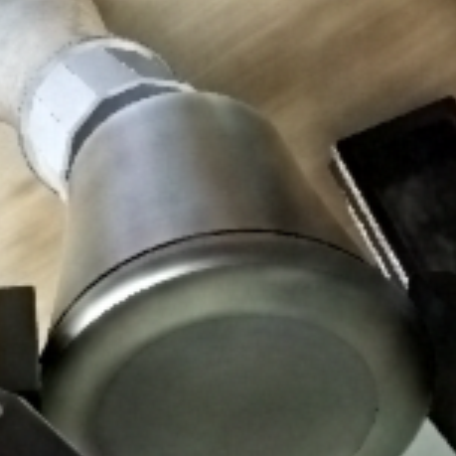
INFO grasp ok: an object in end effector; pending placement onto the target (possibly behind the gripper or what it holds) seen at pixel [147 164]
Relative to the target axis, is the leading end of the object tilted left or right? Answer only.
Right
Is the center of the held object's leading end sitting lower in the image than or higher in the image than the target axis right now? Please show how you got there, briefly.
Leading end at [179, 188], target at [147, 164]
Gap along the axis ≈ 24.5 mm
Pushed straight on, it lands at [144, 154]
Its miss has a component of 10.0 px toward the top of the picture
Scale that way ≈ 4.05 px/mm
Offset = 10.0 / 4.05 = 2.5 mm
=> Higher
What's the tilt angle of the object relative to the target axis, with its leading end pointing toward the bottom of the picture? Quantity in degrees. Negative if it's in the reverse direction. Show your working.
Leading end at [179, 188]
50 mm back along its center line: [221, 359]
If it were straight, that would be at [282, 285]
The difference has a component of 76.7 px toward the bottom of the picture
At about 5.44 px/mm, that's 76.7 / 5.44 = 14.1 mm
Its tail end leans asin(14.1 / 50) = 16° that way, so its leading end points toward the top of the picture
=> -16
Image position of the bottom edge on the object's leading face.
[171, 274]
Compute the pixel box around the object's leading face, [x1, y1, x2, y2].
[67, 90, 292, 274]
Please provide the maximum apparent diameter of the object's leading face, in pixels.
227 px
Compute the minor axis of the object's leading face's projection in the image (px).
182 px
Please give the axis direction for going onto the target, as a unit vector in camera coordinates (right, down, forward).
[-0.22, -0.27, 0.94]
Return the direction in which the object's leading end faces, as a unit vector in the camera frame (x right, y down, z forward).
[-0.03, -0.54, 0.84]
